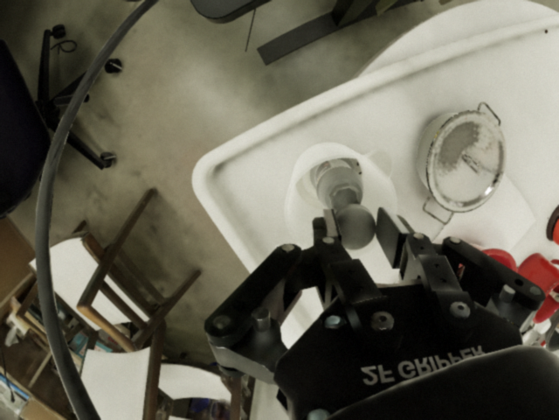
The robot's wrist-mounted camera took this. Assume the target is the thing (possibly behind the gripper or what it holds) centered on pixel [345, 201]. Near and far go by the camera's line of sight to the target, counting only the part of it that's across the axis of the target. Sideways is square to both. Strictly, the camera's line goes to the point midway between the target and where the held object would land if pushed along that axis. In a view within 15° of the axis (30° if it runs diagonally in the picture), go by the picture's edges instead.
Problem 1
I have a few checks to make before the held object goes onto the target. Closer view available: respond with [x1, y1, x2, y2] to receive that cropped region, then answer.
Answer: [290, 150, 390, 250]
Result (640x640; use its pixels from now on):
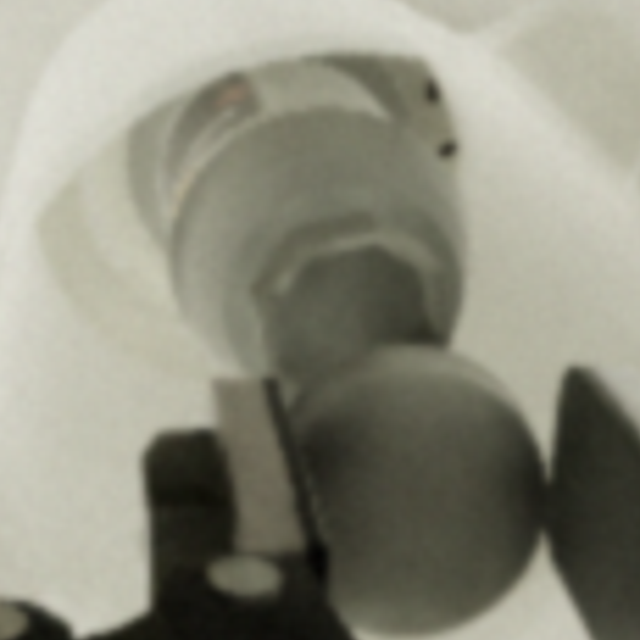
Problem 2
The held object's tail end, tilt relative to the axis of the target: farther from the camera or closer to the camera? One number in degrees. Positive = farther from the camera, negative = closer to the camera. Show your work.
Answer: If it were straight, the held object would be seen about 31° from end-on
It's seen about 22° from end-on
Its tail end leans 31 - 22 = 9° closer to the camera, so its leading end points farther from the camera
Answer: -9
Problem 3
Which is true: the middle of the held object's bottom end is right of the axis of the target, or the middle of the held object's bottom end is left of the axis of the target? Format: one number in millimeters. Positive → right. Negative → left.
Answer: -2.9
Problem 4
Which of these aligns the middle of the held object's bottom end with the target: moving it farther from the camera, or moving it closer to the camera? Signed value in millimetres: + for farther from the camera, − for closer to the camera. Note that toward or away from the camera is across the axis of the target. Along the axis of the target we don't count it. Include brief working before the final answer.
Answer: Leading end at (400, 486), target at (356, 327)
Gap along the axis ≈ 29.1 mm
Pushed straight on, it lands at (349, 370)
Its miss has a component of 35.4 px farther from the camera
Scale that way ≈ 7.68 px/mm
Offset = 35.4 / 7.68 = 4.6 mm
Answer: -4.6
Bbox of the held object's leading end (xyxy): [257, 345, 538, 619]
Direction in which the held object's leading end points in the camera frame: [0.06, -0.26, 0.97]
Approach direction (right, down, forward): [0.03, -0.42, 0.91]
